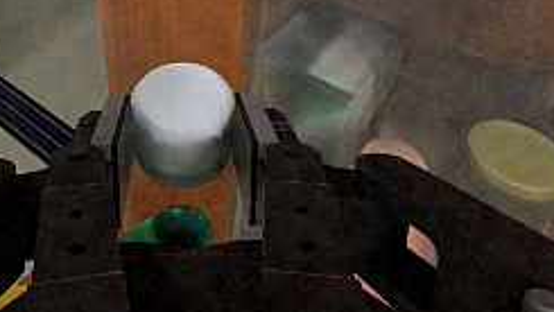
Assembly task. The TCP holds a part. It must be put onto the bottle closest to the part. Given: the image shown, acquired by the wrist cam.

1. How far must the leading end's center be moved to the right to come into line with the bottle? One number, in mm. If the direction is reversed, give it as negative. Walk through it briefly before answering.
Leading end at (182, 145), bottle at (180, 231)
Gap along the axis ≈ 35.9 mm
Pushed straight on, it lands at (181, 211)
Its miss has a component of 1.0 px to the right
Scale that way ≈ 2.82 px/mm
Offset = 1.0 / 2.82 = 0.4 mm
So: -0.4
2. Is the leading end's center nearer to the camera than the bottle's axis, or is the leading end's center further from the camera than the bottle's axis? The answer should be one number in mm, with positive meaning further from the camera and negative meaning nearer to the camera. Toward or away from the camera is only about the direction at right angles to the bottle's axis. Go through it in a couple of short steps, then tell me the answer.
Leading end at (182, 145), bottle at (180, 231)
Gap along the axis ≈ 35.9 mm
Pushed straight on, it lands at (181, 211)
Its miss has a component of 20.2 px further from the camera
Scale that way ≈ 2.51 px/mm
Offset = 20.2 / 2.51 = 8.0 mm
So: 8.0
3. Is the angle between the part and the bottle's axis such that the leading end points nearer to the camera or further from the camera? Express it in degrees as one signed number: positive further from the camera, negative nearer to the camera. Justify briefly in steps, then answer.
Leading end at (182, 145)
20 mm back along its center line: (182, 105)
If it were straight, that would be at (182, 99)
The difference has a component of 5.1 px nearer to the camera
At about 2.41 px/mm, that's 5.1 / 2.41 = 2.1 mm
Its top leans asin(2.1 / 20) = 6° that way, so its leading end points further from the camera
So: 6
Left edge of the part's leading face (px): (133, 144)
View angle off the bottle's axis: 32°
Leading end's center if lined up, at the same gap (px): (181, 165)
